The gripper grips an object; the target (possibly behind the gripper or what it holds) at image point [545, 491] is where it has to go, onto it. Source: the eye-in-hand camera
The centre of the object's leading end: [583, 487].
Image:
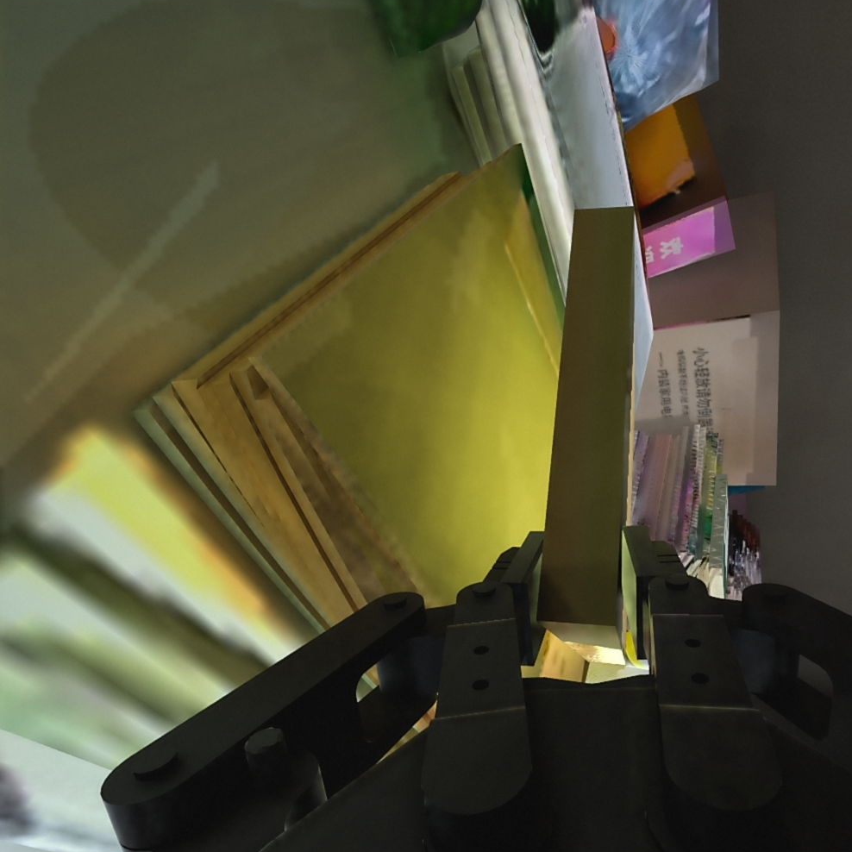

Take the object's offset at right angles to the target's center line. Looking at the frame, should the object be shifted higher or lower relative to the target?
Lower
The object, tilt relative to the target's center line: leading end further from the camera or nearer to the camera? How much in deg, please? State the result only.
11° nearer
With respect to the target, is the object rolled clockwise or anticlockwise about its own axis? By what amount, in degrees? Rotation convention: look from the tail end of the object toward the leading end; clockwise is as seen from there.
25° anticlockwise
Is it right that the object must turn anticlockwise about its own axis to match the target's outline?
No
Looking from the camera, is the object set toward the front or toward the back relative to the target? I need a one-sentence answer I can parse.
It is set toward the front.
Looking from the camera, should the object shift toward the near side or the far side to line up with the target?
Far side
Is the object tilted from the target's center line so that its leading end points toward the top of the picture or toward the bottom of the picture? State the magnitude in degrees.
2° up
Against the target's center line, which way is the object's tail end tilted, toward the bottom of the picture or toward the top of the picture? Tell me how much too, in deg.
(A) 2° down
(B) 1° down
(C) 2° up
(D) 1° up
A
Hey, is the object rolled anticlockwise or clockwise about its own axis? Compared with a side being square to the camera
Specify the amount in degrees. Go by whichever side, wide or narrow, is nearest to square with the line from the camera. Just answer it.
21° clockwise
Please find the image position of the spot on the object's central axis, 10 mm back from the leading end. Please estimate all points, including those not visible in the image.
[607, 488]
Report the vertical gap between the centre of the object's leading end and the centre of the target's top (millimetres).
22
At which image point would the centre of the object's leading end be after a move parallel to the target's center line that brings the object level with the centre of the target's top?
[535, 487]
